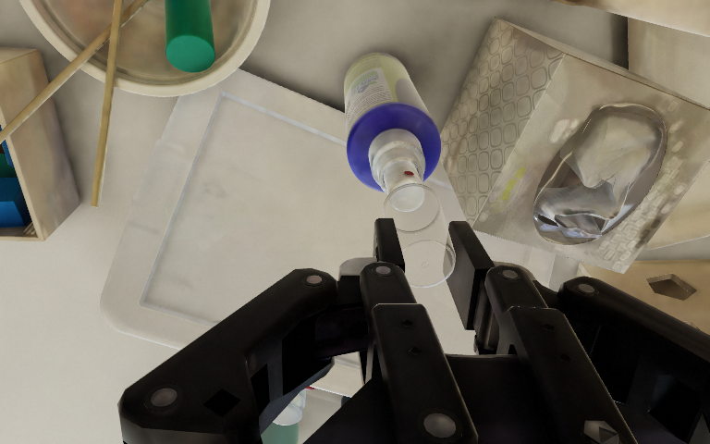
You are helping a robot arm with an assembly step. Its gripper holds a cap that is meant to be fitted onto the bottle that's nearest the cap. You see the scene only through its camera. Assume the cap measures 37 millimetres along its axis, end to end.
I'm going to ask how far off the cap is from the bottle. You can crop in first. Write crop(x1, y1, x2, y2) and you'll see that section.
crop(320, 140, 460, 280)
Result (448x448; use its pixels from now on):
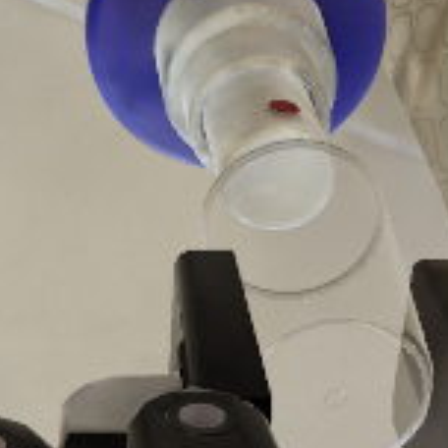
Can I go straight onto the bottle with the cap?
Not yet. Move the cap 3.8 mm further from the camera. Then guide it straight on.
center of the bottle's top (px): x=278, y=181
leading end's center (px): x=292, y=220
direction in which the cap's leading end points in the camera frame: [-0.02, -0.53, 0.85]
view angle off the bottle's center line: 28°
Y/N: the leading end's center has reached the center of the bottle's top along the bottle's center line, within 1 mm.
no
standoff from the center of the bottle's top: 17.9 mm
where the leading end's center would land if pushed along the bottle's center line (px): x=274, y=157
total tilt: 2°
